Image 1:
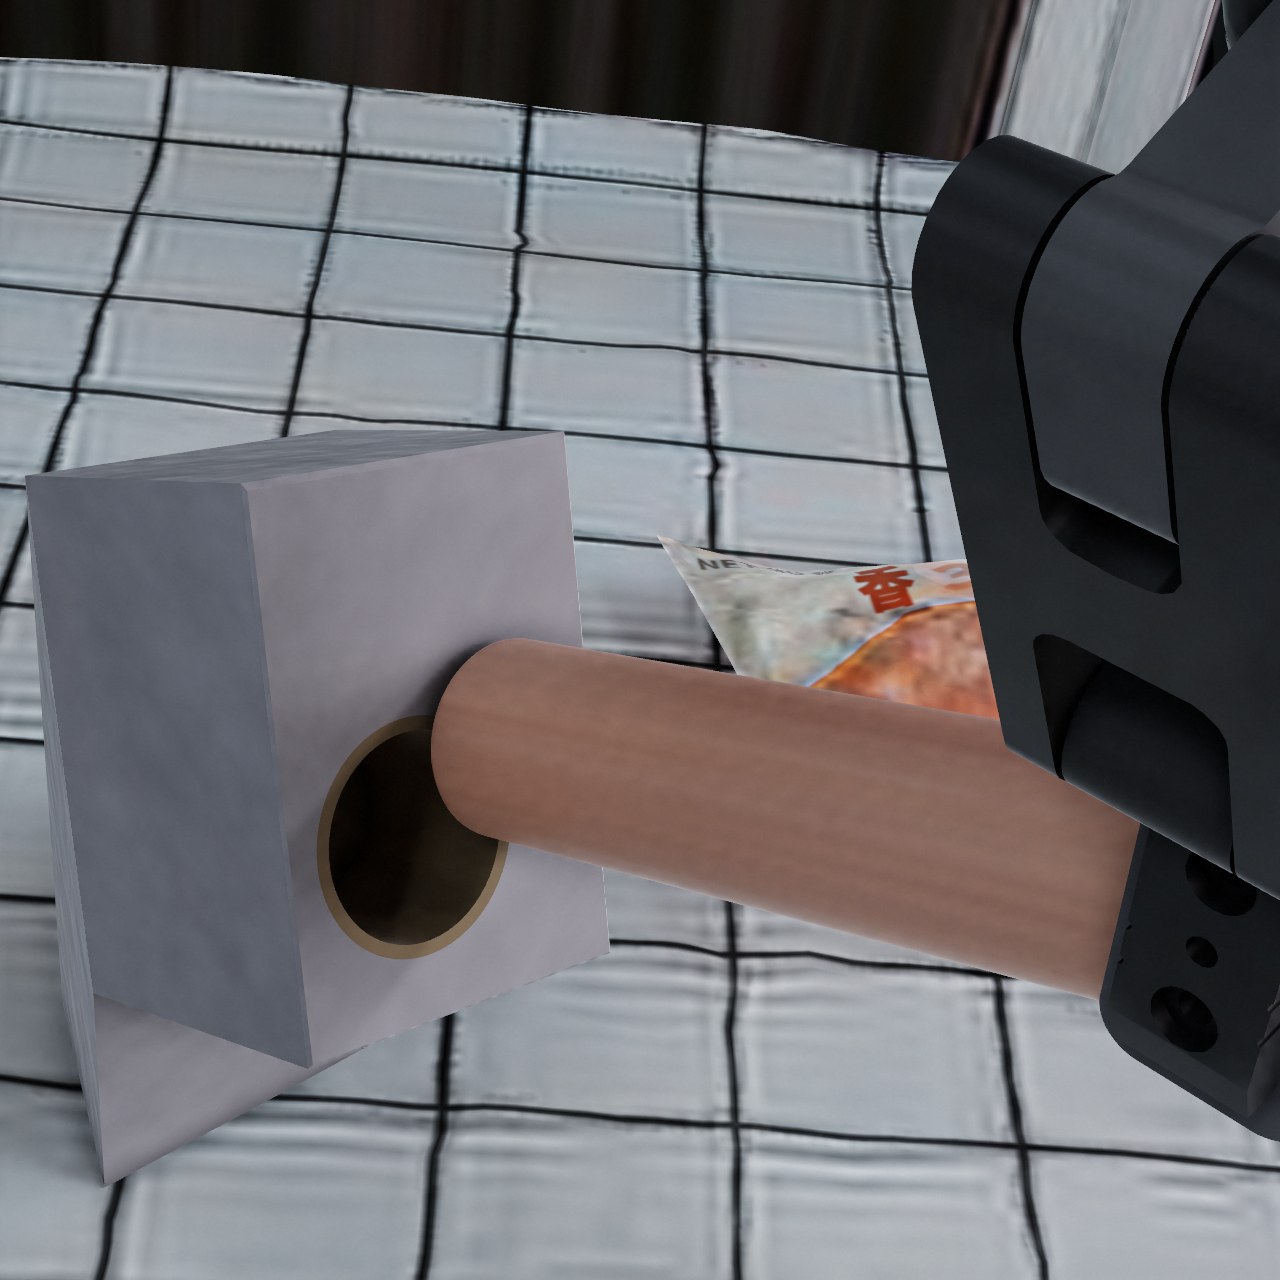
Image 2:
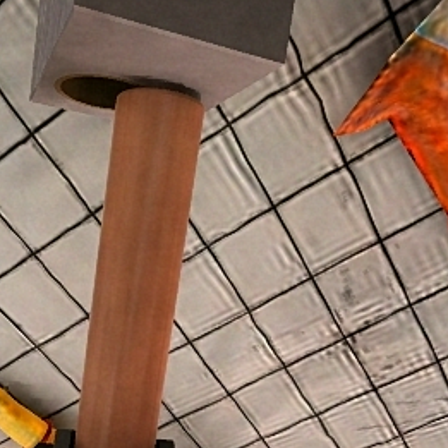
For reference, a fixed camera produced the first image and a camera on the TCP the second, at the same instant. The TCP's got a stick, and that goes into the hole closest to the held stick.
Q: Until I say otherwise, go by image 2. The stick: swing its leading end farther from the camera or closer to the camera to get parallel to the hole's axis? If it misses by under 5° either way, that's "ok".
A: ok

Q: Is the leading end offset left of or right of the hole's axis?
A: Right

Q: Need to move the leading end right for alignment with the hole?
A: No

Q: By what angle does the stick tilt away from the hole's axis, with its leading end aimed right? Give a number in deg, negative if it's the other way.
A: 0

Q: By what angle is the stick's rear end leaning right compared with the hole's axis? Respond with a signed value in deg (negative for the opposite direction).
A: 0

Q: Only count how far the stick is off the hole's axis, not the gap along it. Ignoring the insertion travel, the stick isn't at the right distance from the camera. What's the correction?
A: Move it farther from the camera.

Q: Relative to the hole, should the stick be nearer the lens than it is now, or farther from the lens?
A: Farther
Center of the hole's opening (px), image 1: (417, 837)
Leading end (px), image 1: (503, 736)
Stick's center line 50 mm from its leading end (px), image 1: (792, 799)
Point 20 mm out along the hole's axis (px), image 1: (520, 859)
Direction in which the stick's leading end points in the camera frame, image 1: [-0.70, -0.11, 0.70]
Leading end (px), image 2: (161, 100)
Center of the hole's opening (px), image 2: (105, 94)
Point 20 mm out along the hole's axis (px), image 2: (97, 162)
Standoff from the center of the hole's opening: 1.5 mm
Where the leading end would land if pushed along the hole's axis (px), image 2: (161, 95)
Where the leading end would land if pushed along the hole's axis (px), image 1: (495, 735)

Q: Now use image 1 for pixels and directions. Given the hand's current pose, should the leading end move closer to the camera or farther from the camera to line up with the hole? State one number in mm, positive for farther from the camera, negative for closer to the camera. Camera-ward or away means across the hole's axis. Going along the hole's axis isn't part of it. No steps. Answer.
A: -9.8

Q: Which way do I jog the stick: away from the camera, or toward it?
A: toward
